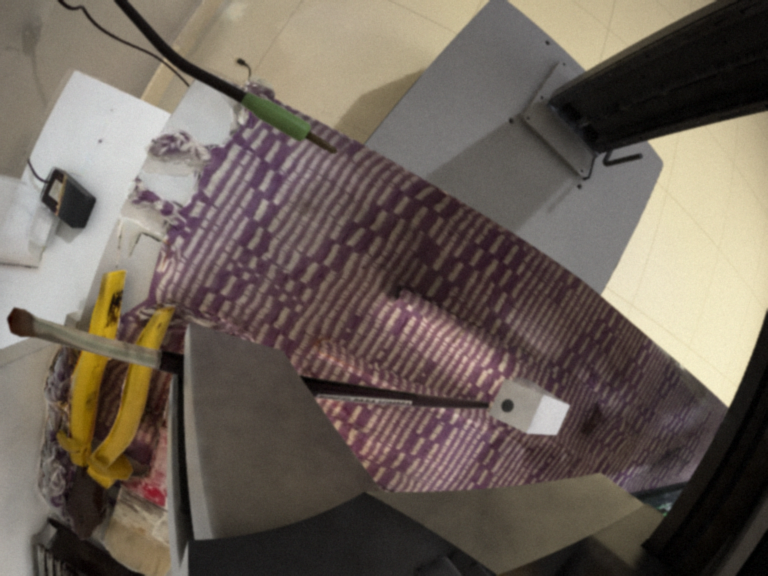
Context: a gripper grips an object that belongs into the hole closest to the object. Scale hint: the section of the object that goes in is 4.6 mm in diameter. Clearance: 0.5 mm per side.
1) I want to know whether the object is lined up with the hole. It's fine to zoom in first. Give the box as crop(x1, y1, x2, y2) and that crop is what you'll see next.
crop(440, 360, 540, 460)
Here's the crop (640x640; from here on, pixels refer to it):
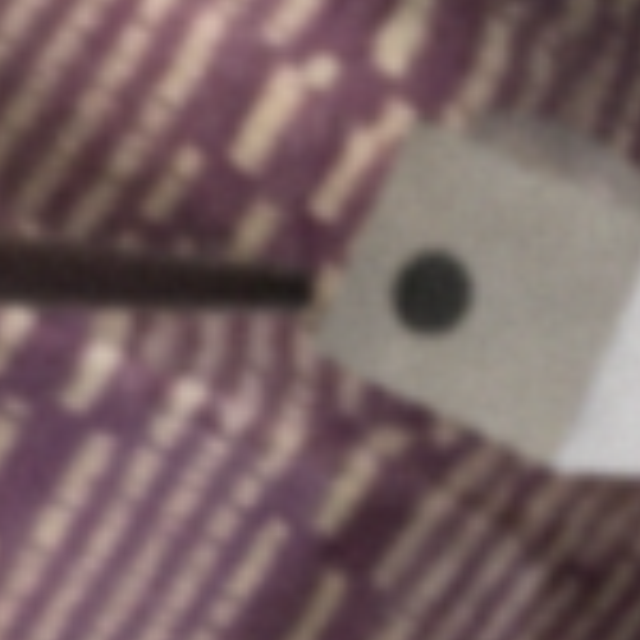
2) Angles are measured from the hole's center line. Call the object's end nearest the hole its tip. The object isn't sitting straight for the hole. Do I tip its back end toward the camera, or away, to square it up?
Toward
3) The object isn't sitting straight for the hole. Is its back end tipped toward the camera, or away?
Away
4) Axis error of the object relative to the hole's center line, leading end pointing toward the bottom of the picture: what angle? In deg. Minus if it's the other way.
-5
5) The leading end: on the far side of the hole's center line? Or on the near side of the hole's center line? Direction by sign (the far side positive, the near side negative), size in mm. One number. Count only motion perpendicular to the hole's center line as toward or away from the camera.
9.2
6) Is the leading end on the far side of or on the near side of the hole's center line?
far side
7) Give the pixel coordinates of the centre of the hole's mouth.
(431, 293)
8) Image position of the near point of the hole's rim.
(467, 301)
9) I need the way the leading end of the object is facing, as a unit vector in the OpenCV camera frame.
[0.71, 0.27, 0.65]
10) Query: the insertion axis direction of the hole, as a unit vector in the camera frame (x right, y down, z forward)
[0.62, 0.35, 0.70]
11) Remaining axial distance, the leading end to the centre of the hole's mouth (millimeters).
1.1 mm
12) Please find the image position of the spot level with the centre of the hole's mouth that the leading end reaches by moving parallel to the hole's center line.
(309, 291)
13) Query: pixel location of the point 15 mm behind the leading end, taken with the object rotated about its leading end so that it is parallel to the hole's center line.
(213, 269)
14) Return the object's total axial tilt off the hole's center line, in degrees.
8°
